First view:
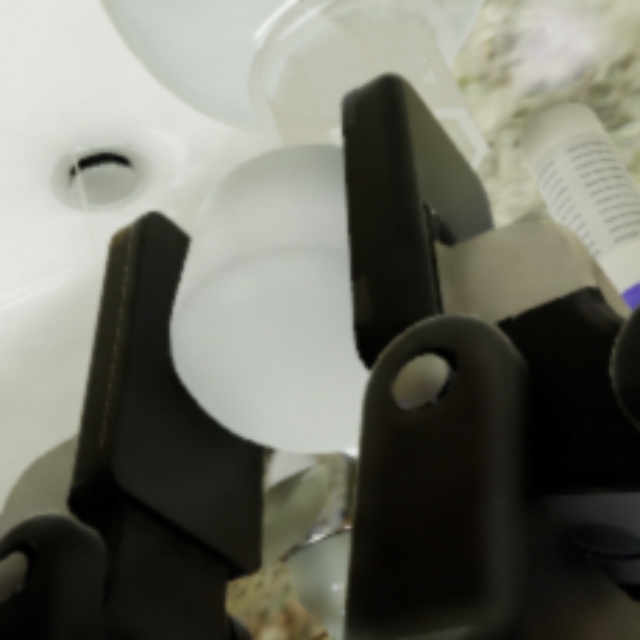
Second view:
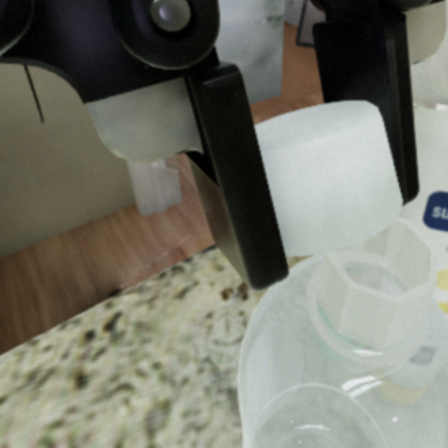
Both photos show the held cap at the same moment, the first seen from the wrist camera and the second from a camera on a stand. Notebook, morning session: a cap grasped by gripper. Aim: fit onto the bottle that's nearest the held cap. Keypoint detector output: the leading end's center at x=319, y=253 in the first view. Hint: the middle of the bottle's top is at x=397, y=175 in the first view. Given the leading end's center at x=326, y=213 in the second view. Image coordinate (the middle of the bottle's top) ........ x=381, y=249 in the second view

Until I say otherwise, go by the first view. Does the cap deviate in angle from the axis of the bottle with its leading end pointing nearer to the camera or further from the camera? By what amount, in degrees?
Further, 25°
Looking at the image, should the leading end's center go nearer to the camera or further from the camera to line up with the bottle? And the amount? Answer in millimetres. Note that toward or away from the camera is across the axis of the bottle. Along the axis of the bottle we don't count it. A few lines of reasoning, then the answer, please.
The first view: leading end at x=319, y=253, bottle at x=397, y=175
The second view: leading end at x=326, y=213, bottle at x=381, y=249
Let g be the gap along the axis, d the offset away from the first view's camera, and s the offset to the right in the first view
s ≈ -11.8 mm
In the first view it looks 4.9 mm out along the axis: 0.81 g + 0.58 d + 0.03 s = 4.9
In the second view it looks 3.0 mm out along the axis: 0.67 g - 0.61 d + 0.43 s = 3.0
Solving: g = 8.9 mm, d = -3.4 mm
Answer: Further, 3.4 mm
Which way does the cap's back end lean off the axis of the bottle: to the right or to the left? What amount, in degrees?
Left, 13°
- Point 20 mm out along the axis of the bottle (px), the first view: x=452, y=310
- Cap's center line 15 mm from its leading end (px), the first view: x=309, y=337
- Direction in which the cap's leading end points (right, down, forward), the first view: [0.05, -0.59, 0.81]
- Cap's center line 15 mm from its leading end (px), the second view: x=306, y=140
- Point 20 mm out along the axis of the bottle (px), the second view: x=402, y=175
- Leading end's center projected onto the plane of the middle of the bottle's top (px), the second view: x=321, y=244
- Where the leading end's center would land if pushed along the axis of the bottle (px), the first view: x=299, y=194
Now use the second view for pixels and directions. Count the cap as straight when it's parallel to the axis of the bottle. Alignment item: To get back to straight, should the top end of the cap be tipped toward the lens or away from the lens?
The top end should be tipped 16° toward the lens.
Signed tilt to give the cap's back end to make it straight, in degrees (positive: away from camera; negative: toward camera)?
-16°
